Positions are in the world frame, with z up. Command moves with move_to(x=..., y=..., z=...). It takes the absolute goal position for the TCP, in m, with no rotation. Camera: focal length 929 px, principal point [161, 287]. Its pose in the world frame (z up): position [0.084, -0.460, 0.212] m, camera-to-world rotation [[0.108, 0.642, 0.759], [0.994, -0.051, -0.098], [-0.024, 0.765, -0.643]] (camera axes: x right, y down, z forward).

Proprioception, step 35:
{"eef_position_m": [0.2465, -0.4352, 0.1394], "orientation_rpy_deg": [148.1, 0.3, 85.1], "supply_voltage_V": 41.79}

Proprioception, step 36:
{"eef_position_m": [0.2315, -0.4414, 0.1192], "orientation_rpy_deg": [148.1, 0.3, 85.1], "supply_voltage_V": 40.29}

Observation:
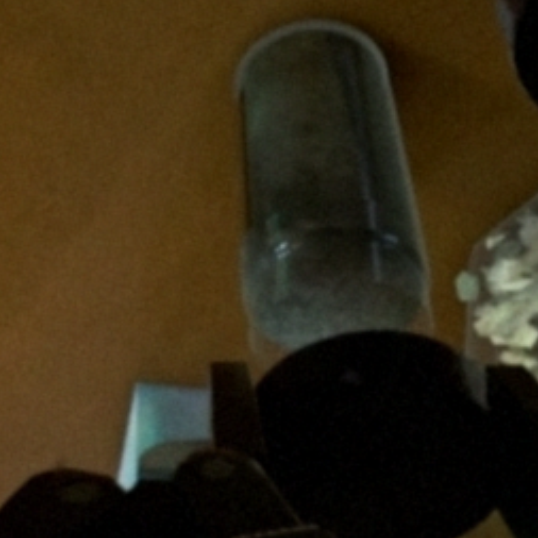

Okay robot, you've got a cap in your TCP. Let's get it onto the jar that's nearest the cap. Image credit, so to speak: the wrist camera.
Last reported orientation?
[148.1, 0.3, 85.1]
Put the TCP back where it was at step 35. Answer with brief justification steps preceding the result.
Now at [0.2315, -0.4414, 0.1192]
Move by [0.0150, 0.0062, 0.0202]
x: 0.2315 + 0.0150 = 0.2465
y: -0.4414 + 0.0062 = -0.4352
z: 0.1192 + 0.0202 = 0.1394
Answer: move_to(x=0.2465, y=-0.4352, z=0.1394)
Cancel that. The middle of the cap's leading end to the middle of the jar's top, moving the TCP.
move_to(x=0.2496, y=-0.4424, z=0.0782)
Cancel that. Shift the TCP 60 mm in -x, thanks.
move_to(x=0.1715, y=-0.4414, z=0.1192)
